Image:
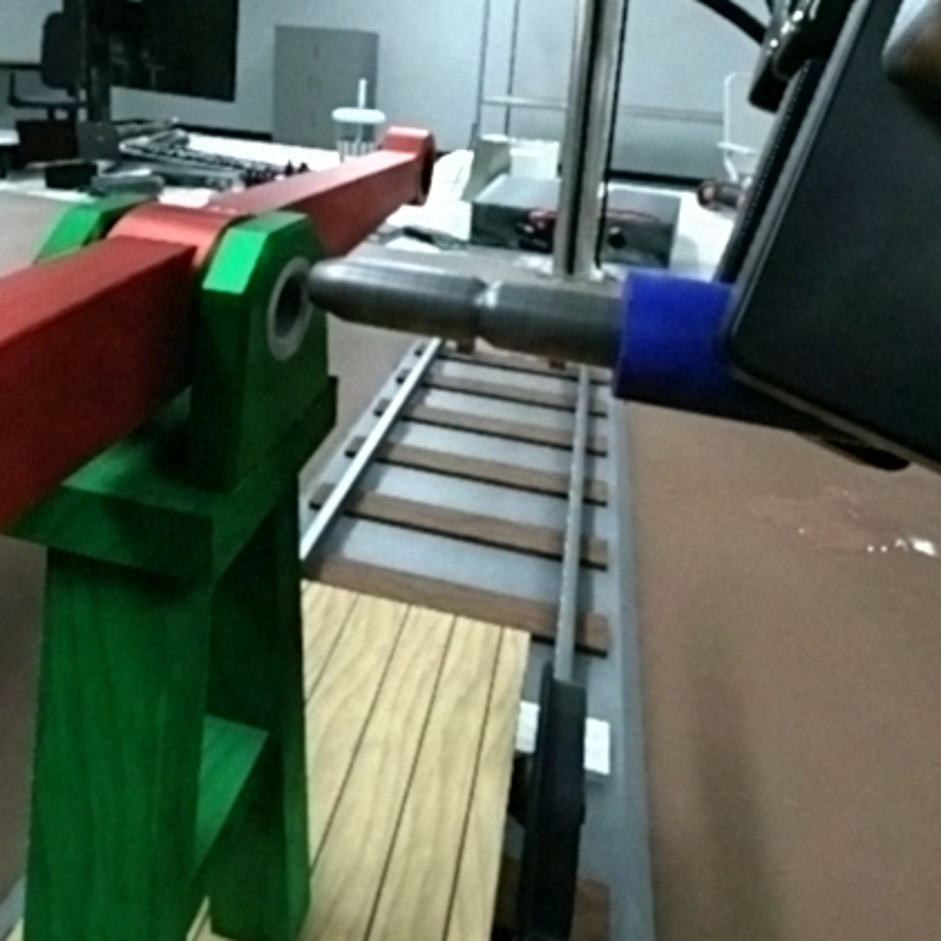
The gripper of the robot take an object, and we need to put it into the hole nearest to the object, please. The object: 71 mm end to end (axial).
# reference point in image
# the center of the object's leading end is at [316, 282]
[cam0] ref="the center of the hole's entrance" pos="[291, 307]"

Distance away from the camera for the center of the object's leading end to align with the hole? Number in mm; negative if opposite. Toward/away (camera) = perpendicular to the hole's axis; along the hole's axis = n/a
8
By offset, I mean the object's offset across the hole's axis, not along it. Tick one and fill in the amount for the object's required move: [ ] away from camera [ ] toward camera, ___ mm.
Away from camera, 8 mm
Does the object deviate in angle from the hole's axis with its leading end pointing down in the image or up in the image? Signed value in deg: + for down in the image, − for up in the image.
-1
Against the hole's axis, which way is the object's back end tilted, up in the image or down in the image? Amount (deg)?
1° down
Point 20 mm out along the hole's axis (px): [457, 333]
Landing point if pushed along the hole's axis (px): [266, 275]
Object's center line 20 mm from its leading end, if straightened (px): [504, 310]
